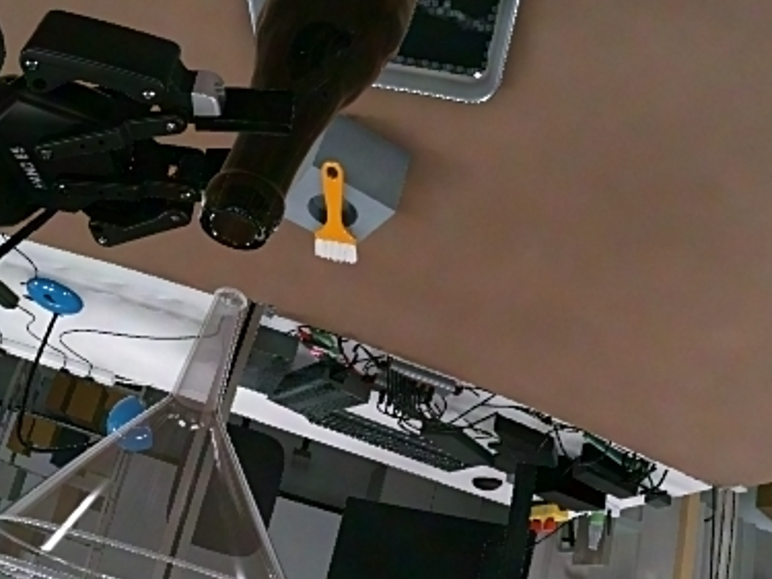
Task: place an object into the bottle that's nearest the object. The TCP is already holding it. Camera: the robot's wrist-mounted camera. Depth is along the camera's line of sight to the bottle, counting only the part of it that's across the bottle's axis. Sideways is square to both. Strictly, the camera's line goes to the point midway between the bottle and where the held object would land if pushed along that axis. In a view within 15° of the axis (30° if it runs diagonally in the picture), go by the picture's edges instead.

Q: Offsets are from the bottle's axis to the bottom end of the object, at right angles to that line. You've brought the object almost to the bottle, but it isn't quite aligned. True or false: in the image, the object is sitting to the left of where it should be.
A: False
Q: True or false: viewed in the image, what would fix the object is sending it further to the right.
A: False
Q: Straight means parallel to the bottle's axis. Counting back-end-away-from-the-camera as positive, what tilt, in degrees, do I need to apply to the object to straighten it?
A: 10 degrees
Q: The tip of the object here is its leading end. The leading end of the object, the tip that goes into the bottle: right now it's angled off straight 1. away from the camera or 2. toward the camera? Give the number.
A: 1
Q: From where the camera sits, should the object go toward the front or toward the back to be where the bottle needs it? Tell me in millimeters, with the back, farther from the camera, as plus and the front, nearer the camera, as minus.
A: +5.6 mm
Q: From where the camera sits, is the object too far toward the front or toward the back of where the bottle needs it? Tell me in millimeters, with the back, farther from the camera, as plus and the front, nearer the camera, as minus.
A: -5.6 mm
